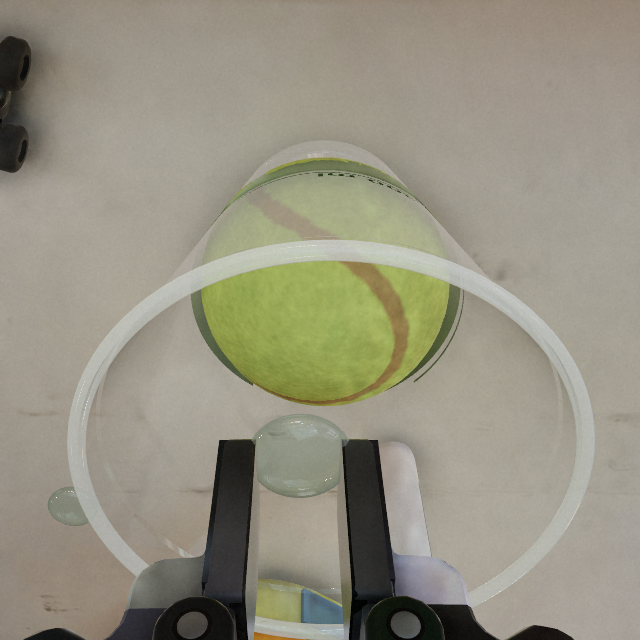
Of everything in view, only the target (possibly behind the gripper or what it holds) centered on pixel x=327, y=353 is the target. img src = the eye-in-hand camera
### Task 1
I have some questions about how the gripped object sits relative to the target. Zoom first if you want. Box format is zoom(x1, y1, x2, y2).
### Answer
zoom(210, 240, 450, 480)
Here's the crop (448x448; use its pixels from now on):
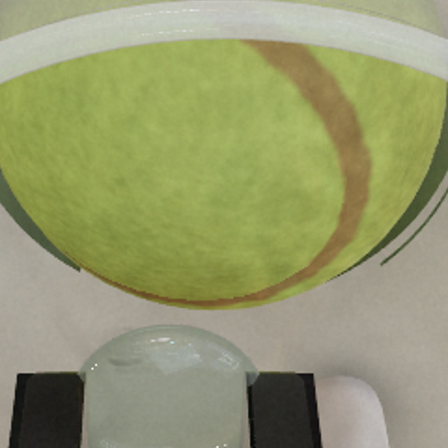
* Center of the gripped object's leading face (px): (168, 384)
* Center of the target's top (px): (219, 211)
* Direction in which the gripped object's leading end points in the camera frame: [-0.02, -0.56, 0.83]
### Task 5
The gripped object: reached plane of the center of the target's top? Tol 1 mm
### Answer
No
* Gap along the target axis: 25.4 mm
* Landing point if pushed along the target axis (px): (170, 245)
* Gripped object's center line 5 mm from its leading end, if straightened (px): (167, 417)
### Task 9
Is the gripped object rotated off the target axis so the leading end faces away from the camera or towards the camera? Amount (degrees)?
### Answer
Towards, 1.5°
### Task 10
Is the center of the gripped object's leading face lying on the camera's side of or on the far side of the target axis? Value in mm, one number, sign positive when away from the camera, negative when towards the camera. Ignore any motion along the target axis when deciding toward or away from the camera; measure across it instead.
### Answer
5.2
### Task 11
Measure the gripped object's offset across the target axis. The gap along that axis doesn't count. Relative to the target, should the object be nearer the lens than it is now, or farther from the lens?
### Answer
Nearer
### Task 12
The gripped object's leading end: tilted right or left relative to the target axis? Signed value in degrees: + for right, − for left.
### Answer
-0.7
